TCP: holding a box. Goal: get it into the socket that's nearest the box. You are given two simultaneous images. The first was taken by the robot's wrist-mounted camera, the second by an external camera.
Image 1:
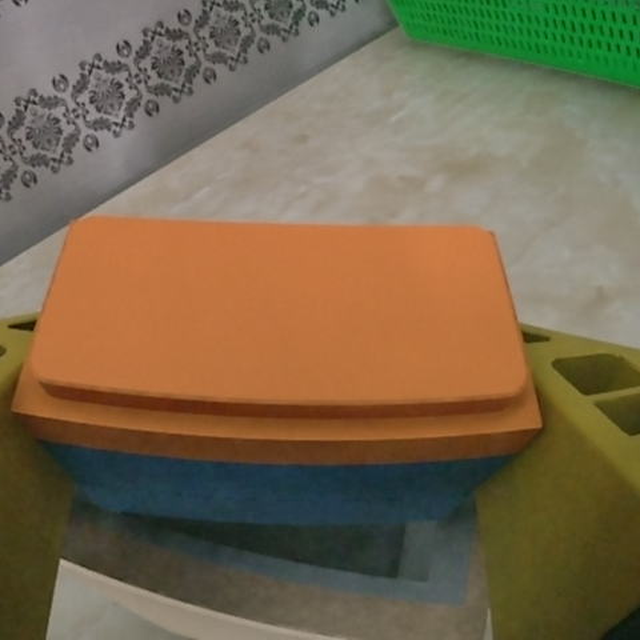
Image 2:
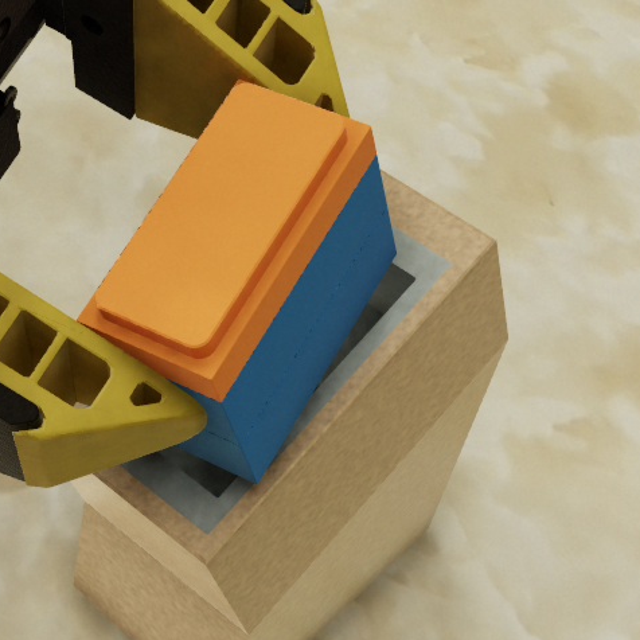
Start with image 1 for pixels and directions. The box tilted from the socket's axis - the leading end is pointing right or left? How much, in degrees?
right, 0.7°

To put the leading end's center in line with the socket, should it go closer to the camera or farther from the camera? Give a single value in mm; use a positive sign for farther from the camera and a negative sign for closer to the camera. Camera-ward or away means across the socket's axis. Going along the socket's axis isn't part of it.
-3.1

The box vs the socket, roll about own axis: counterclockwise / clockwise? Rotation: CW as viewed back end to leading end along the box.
counterclockwise

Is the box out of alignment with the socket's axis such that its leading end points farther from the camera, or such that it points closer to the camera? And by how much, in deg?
closer, 0.3°
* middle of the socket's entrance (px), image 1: (272, 468)
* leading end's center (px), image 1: (274, 447)
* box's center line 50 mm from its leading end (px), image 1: (280, 314)
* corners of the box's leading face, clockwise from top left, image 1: (126, 367), (427, 376), (442, 519), (99, 508)
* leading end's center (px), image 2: (268, 339)
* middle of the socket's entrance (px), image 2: (260, 344)
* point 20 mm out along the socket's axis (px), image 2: (242, 300)
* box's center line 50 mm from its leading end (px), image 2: (223, 215)
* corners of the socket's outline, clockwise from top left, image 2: (299, 202), (416, 278), (217, 498), (103, 409)
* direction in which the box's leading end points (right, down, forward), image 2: [0.19, 0.46, 0.87]
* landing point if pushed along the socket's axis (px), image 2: (271, 349)
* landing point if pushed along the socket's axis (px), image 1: (273, 454)
